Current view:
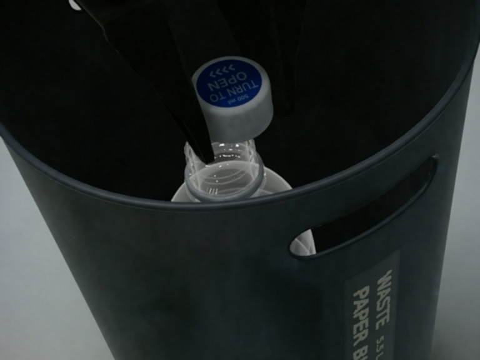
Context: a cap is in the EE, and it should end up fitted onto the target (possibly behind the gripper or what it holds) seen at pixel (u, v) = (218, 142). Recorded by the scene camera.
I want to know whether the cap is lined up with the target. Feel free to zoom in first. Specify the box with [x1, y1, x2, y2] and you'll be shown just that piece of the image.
[100, 30, 300, 230]
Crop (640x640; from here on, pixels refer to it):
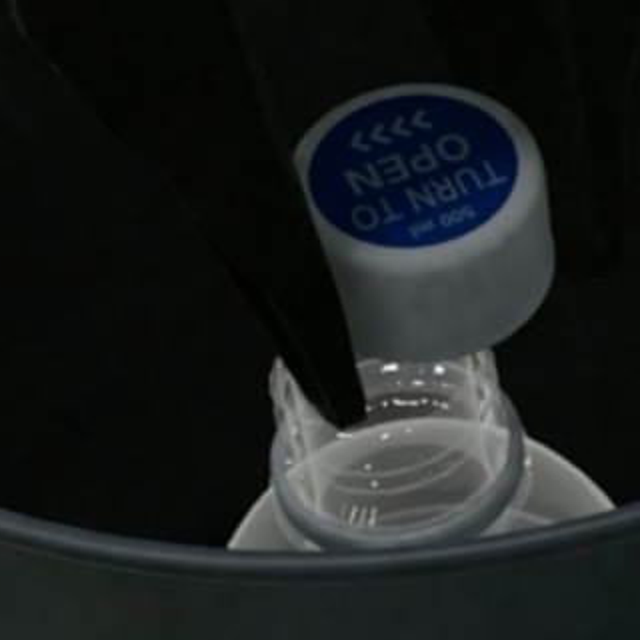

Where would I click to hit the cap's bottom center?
x=424, y=265

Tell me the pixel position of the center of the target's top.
x=379, y=361

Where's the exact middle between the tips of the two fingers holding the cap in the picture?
x=426, y=323

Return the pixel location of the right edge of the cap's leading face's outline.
x=553, y=245

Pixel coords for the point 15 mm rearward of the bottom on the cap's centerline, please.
x=414, y=178

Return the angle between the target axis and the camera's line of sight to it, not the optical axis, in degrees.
44.3 degrees

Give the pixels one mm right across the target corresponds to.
8.3

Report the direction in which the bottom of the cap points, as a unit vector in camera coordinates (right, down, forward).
[0.08, 0.62, 0.78]

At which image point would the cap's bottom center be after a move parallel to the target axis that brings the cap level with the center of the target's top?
x=432, y=313

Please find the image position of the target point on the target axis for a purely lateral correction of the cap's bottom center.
x=370, y=312

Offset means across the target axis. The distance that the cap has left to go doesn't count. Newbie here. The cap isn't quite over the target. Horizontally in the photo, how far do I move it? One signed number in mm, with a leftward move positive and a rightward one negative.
+7 mm

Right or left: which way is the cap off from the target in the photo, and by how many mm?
Right, 7 mm

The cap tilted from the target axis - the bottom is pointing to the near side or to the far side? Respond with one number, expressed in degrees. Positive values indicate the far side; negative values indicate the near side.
3.5

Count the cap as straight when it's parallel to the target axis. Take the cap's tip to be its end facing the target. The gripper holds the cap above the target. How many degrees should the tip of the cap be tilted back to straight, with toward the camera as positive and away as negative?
+3.5°

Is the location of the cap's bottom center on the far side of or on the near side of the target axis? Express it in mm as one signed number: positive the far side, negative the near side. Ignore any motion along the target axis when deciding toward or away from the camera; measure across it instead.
6

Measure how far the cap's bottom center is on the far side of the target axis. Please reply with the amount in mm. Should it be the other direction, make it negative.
6
